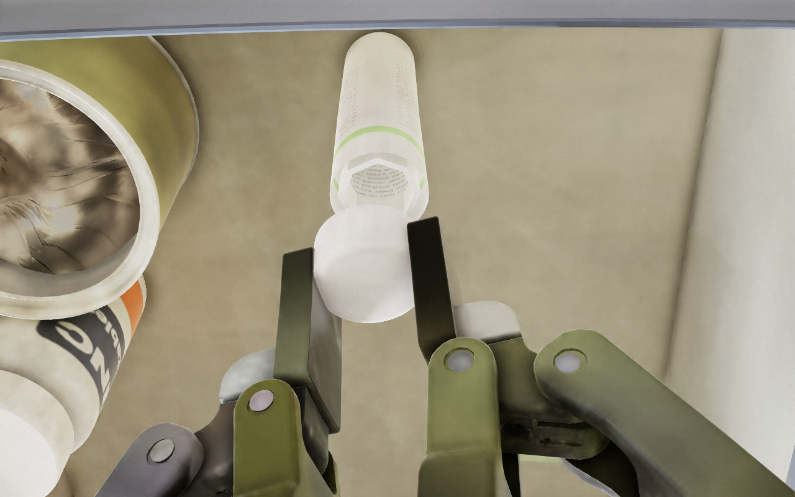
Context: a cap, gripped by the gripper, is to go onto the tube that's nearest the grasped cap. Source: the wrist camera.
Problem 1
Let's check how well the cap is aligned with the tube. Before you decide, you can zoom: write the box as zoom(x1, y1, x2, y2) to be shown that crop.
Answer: zoom(260, 120, 460, 320)
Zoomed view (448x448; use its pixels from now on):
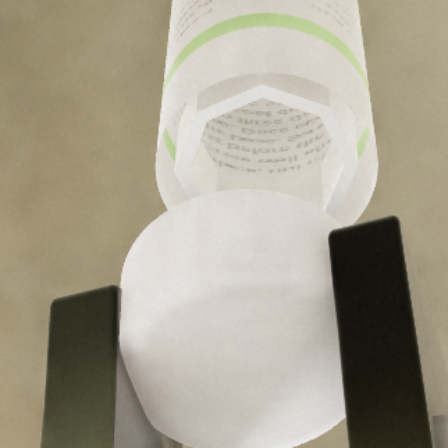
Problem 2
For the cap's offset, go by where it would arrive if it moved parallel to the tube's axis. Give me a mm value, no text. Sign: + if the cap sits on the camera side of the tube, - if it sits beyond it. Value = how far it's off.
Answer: -5.5
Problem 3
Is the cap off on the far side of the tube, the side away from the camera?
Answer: Yes
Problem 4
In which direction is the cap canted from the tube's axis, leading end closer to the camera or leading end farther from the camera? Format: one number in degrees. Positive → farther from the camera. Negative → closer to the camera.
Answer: -5
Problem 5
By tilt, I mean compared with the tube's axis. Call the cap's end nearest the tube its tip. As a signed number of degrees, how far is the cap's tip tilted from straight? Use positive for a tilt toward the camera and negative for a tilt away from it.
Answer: +5°
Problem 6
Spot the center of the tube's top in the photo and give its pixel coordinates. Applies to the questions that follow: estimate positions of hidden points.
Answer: [266, 168]
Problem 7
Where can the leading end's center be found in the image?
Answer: [243, 285]
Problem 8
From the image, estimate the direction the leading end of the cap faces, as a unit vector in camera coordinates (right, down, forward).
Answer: [-0.05, -0.59, 0.80]
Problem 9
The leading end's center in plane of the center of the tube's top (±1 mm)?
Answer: no
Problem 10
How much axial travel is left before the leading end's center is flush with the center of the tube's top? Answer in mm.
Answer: 15.0 mm
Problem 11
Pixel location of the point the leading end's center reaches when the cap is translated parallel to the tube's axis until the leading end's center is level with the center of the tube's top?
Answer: [245, 213]
